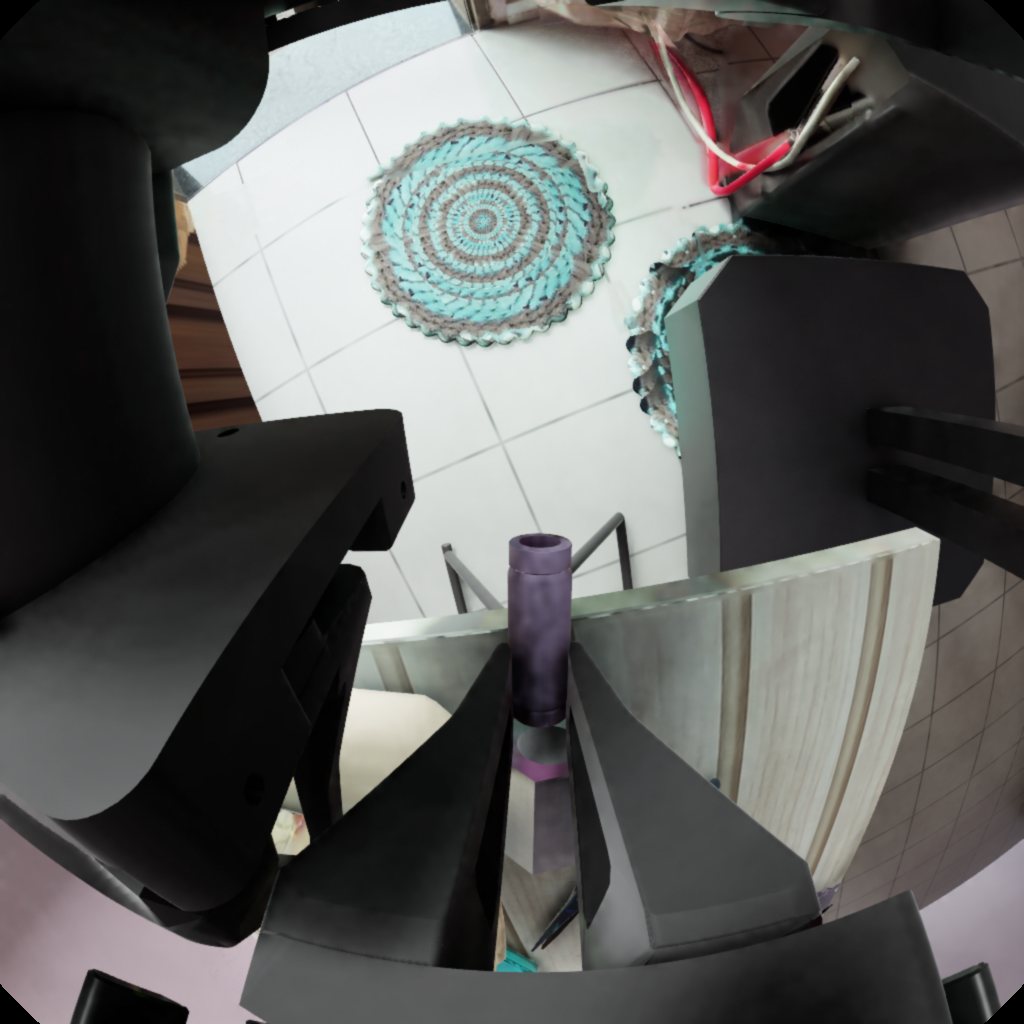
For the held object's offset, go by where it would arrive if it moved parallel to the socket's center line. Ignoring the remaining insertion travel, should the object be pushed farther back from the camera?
No.

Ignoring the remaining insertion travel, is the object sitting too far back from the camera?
Yes.

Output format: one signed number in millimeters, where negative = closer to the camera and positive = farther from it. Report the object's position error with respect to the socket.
4.9

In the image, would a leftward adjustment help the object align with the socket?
No
